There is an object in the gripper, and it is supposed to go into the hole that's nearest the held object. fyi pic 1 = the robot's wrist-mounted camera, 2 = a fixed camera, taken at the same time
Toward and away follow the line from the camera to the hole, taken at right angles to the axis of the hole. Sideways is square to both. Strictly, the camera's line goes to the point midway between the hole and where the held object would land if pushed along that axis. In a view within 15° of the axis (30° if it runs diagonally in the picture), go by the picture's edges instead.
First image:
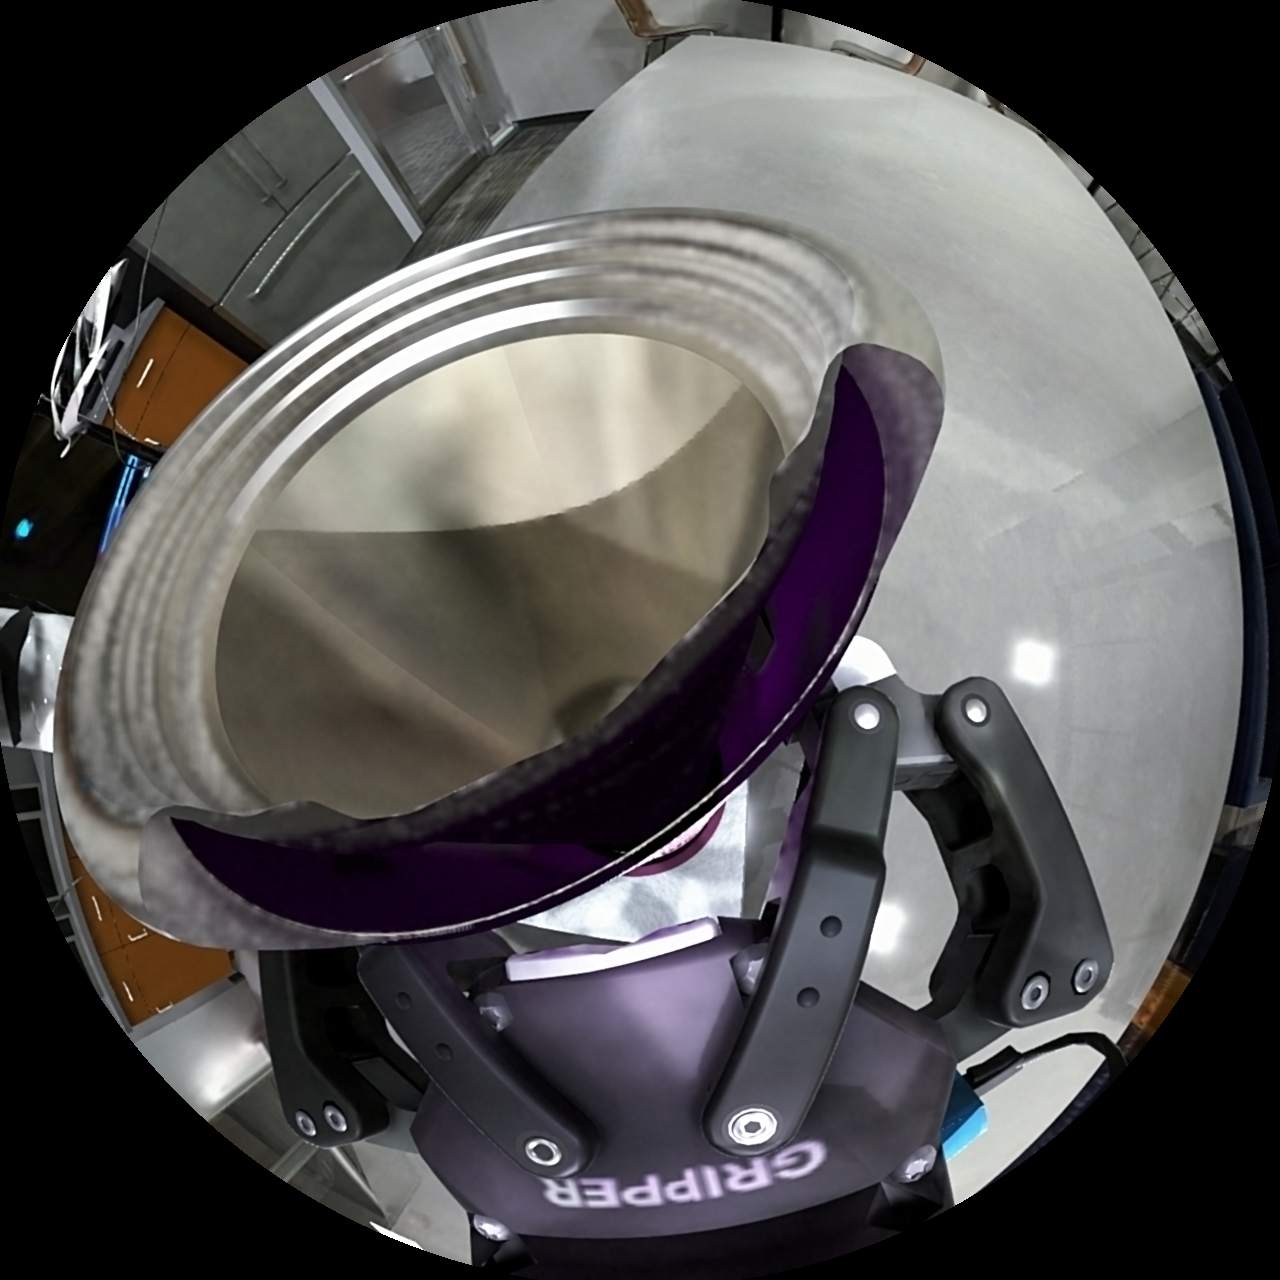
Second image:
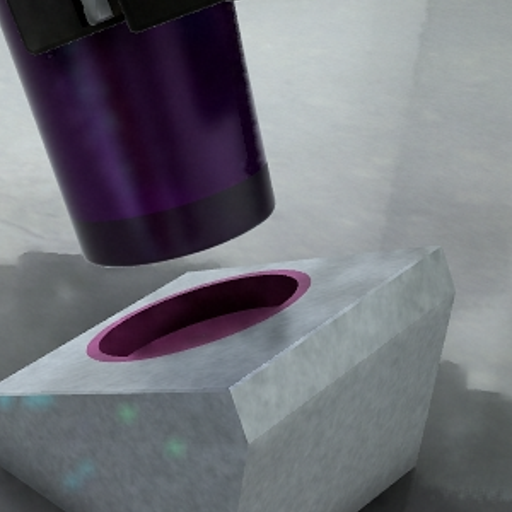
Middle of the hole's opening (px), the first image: (635, 786)
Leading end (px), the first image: (632, 772)
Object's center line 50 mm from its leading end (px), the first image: (605, 734)
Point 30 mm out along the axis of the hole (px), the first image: (624, 766)
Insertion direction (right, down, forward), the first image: [0.12, 0.55, 0.83]
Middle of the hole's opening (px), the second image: (197, 313)
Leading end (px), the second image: (179, 232)
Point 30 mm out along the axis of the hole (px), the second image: (169, 231)
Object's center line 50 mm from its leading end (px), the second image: (140, 90)
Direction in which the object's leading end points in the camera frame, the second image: [0.28, 0.93, 0.23]
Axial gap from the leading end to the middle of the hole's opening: 28.4 mm
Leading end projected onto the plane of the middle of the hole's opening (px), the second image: (205, 310)
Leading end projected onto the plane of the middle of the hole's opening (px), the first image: (641, 790)
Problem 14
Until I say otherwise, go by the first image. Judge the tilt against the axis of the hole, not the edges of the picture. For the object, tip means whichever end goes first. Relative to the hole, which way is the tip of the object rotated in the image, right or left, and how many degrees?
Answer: Right, 2.7 degrees
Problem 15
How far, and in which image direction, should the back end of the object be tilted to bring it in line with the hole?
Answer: 2.7° to the right
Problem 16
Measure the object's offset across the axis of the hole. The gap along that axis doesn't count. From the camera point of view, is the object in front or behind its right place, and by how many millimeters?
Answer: In front, 2.9 mm
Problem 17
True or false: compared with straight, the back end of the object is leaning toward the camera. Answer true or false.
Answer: true
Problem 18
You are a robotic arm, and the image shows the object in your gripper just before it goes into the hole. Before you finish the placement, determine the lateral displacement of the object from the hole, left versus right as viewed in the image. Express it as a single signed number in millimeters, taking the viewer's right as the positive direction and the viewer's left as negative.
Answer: +1.6 mm
